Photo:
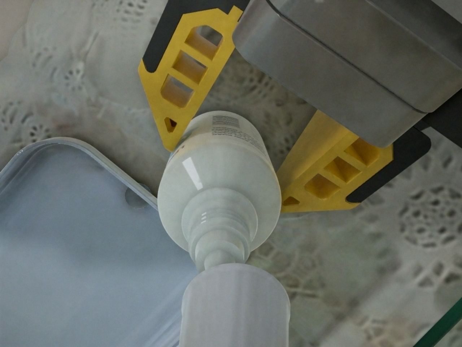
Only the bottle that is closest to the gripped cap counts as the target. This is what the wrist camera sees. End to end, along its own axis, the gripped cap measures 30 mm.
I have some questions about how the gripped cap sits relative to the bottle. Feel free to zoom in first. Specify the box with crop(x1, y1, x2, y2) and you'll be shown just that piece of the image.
crop(130, 177, 300, 347)
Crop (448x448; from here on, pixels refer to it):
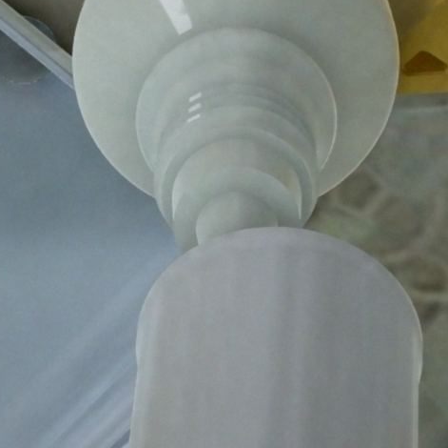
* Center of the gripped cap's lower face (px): (279, 343)
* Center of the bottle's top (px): (236, 257)
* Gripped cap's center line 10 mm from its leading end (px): (274, 425)
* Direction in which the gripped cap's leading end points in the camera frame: [0.05, -0.39, 0.92]
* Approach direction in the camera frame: [-0.01, -0.29, 0.96]
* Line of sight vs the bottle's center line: 29°
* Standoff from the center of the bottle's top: 11.4 mm
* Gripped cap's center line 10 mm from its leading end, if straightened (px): (282, 414)
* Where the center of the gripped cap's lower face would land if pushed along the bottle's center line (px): (276, 275)
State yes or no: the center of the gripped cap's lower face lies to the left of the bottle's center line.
No
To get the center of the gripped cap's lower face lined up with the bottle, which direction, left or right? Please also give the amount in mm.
Left, 3.8 mm
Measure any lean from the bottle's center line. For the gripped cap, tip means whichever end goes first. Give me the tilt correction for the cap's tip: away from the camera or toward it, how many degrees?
Away from the camera, 6°
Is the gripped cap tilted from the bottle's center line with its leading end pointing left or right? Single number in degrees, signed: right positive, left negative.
4
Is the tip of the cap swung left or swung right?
It's swung right.
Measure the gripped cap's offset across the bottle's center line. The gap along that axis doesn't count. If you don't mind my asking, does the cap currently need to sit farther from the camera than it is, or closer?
closer
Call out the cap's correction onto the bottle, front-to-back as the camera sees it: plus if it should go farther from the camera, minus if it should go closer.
-2.0 mm
